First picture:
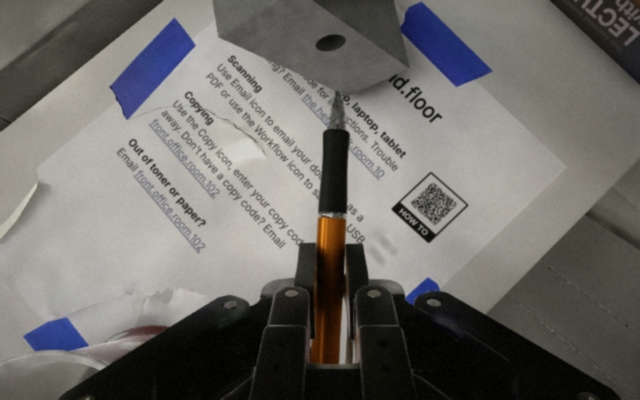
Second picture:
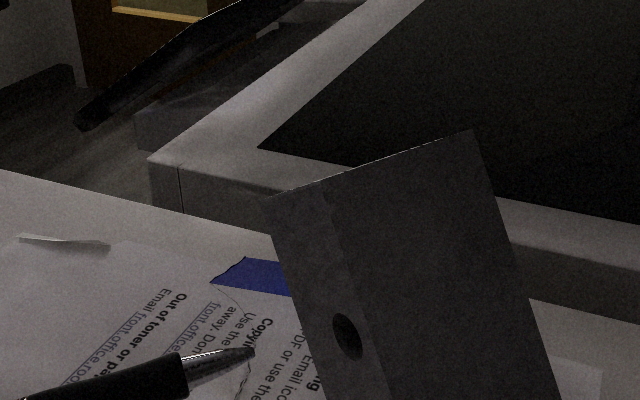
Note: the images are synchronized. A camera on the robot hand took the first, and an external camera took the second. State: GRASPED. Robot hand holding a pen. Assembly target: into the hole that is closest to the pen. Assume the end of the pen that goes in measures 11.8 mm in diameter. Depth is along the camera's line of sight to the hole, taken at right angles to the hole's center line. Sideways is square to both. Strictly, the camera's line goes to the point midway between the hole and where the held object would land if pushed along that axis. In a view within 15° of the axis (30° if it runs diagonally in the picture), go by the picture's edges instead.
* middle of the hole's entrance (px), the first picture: [330, 43]
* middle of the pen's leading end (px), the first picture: [338, 91]
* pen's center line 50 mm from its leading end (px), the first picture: [332, 205]
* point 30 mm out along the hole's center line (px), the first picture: [343, 102]
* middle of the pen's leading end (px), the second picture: [254, 351]
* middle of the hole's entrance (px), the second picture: [347, 337]
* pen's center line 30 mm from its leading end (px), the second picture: [135, 389]
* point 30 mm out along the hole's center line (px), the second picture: [252, 383]
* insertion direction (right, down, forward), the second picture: [0.83, -0.30, 0.48]
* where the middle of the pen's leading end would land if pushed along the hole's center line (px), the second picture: [343, 310]
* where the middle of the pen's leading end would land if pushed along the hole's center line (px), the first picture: [326, 34]

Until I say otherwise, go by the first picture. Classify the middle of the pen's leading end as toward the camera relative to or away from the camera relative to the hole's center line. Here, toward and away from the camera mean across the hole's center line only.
toward

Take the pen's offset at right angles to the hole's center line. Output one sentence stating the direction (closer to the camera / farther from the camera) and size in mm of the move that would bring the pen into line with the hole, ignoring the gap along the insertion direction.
Move it 9 mm farther from the camera.

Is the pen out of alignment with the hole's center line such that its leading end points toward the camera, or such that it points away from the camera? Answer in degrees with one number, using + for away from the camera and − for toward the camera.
-3

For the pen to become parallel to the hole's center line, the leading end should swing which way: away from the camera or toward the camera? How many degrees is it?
away, 3°

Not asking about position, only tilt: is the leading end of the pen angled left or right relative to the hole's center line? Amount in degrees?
right, 14°

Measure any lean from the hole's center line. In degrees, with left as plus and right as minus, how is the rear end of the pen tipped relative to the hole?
+14°

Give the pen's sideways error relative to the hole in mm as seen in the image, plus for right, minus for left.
-1 mm
